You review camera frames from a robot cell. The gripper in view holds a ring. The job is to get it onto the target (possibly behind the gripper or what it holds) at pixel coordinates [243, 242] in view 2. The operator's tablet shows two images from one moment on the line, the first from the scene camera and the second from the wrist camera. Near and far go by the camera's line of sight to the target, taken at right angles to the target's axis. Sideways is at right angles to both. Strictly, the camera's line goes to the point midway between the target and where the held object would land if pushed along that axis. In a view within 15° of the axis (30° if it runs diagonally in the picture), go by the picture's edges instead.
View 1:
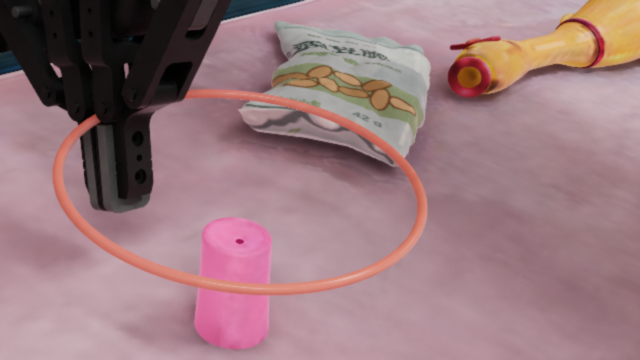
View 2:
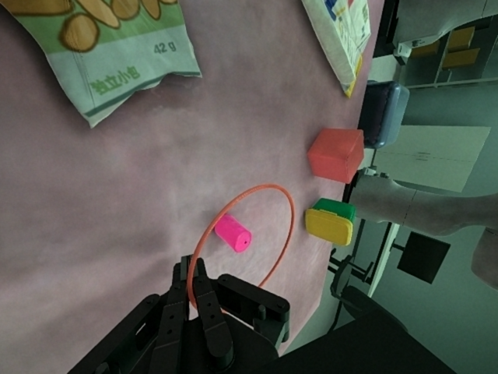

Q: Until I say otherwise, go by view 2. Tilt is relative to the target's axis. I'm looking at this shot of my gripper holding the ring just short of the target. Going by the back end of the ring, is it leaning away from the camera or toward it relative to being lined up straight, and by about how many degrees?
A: Away from the camera, 2°
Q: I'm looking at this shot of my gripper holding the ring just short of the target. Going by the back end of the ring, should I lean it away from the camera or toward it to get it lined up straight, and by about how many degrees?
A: Toward the camera, 2°
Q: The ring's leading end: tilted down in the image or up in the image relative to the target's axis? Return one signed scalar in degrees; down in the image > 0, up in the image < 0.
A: -1
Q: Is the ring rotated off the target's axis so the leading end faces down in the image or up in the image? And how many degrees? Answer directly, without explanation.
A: Up, 1°
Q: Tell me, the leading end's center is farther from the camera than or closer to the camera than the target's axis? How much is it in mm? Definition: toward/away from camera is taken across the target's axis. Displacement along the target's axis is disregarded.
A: Closer, 8.1 mm
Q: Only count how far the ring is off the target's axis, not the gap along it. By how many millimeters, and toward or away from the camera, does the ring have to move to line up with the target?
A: 8.1 mm away from the camera.
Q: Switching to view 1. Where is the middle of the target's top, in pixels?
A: (237, 235)
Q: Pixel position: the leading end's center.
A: (244, 181)
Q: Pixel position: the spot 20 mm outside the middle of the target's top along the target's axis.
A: (244, 191)
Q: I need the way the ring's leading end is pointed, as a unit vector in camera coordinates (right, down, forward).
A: [-0.15, 0.84, 0.51]
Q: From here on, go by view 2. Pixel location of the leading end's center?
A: (252, 248)
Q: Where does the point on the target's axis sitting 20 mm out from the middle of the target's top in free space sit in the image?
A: (255, 251)
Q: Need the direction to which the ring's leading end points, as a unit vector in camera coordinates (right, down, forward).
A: [-0.68, -0.31, 0.67]
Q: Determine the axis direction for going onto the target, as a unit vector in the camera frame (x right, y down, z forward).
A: [-0.67, -0.27, 0.70]
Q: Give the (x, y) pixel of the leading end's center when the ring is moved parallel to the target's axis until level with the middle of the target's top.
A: (240, 239)
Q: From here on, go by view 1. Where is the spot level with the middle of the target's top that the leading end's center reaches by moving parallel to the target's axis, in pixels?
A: (237, 224)
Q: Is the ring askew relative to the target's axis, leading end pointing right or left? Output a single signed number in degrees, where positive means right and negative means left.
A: 1
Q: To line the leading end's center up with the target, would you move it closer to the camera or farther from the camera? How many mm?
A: Closer, 8.1 mm
